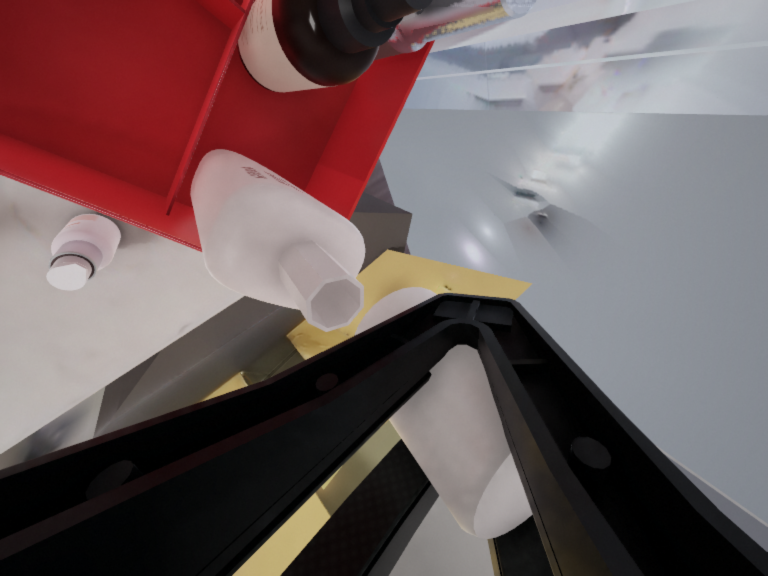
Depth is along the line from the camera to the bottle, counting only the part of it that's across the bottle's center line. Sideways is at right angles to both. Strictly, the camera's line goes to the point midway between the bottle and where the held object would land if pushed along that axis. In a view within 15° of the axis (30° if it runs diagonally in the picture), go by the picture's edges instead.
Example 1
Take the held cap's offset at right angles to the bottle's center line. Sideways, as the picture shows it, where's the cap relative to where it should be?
Too far right
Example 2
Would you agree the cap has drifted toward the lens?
Yes
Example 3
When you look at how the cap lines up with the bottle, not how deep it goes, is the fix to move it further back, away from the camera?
Yes
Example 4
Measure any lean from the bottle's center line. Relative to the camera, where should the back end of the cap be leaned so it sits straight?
Away from the camera
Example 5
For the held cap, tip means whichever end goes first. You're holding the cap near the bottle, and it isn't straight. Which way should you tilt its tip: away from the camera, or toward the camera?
toward
